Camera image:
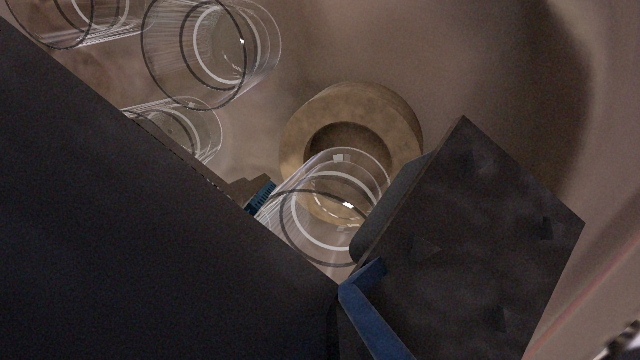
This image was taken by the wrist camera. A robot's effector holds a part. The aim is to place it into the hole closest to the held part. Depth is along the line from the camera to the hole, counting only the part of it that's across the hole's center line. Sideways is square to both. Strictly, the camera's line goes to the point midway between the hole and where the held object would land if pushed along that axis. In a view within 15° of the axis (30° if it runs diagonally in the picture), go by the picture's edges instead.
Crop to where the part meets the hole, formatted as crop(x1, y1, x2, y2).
crop(250, 40, 450, 240)
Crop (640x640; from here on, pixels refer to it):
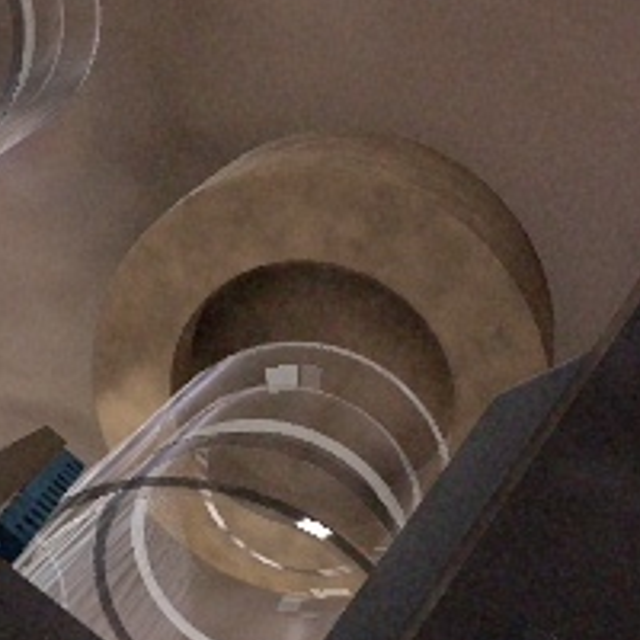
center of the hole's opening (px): (308, 401)
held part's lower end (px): (306, 474)
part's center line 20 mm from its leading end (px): (278, 532)
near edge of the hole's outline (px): (370, 276)
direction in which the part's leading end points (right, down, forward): [0.27, -0.41, 0.87]
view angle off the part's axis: 29°
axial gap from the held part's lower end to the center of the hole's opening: 20 mm
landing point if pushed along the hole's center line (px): (329, 426)
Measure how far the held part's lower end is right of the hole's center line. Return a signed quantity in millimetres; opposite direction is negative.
5
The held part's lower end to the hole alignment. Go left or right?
left
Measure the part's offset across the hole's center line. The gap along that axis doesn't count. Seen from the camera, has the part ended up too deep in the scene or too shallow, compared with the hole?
Too deep
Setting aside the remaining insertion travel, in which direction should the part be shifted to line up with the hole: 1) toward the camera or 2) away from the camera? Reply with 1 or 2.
1
